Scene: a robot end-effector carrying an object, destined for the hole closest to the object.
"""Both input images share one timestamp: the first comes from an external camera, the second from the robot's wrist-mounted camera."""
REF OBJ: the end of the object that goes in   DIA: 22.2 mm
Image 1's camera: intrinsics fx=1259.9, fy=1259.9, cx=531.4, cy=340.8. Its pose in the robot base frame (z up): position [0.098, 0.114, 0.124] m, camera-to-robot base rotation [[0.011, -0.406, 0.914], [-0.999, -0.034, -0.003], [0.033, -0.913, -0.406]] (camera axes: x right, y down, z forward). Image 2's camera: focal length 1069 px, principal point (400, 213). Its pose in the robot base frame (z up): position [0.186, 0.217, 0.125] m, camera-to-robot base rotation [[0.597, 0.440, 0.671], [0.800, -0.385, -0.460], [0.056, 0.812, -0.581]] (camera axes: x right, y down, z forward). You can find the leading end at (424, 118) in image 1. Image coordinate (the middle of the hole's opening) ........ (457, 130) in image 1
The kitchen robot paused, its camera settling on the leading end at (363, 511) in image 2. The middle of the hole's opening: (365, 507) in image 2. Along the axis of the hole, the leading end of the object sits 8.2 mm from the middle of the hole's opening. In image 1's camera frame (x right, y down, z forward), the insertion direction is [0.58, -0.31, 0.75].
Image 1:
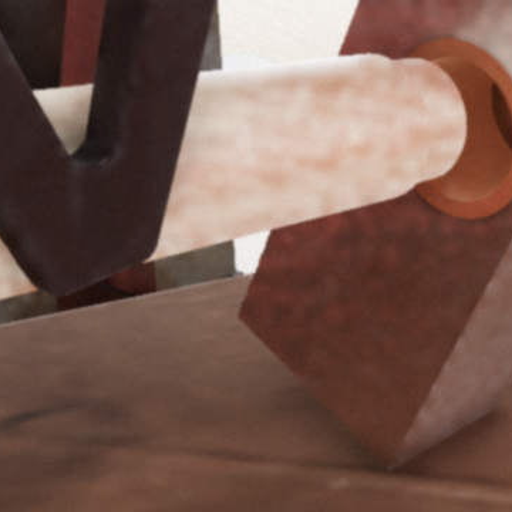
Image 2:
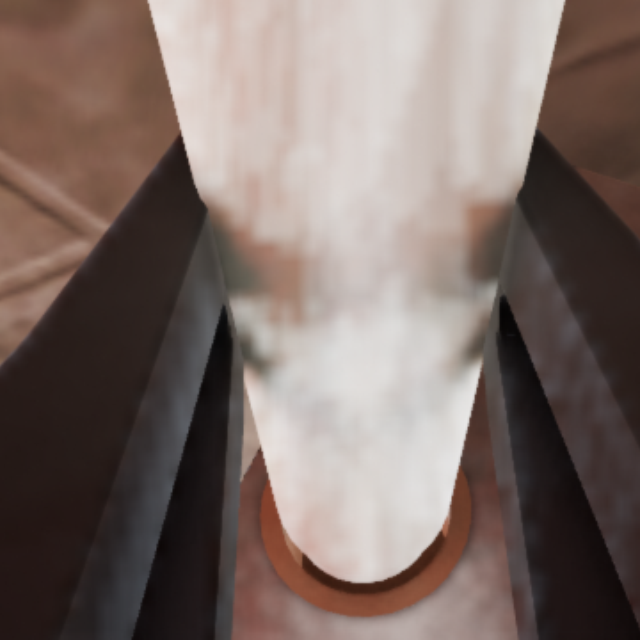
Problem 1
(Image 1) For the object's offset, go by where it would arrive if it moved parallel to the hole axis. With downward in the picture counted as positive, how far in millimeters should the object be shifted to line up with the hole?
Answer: +3.3 mm
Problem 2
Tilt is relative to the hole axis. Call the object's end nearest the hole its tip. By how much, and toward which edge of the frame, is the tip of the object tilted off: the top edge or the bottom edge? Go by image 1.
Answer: 4° toward the bottom edge
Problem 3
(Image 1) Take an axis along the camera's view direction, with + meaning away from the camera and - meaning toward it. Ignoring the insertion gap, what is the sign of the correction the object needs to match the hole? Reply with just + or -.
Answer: +
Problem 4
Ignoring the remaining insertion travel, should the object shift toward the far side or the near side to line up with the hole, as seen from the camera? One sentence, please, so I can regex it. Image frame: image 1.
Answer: It should shift toward the far side.
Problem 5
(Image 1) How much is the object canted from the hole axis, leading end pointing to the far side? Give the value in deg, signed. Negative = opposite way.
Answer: -2
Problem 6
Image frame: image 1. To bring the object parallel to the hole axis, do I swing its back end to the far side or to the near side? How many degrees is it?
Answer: 2° to the near side
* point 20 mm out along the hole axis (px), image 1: (375, 155)
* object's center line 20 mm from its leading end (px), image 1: (331, 135)
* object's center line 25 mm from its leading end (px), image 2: (363, 443)
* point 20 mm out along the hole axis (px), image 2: (355, 451)
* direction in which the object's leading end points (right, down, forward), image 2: [-0.03, 0.55, 0.84]
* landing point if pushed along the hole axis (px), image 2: (367, 532)
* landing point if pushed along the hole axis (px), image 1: (456, 109)
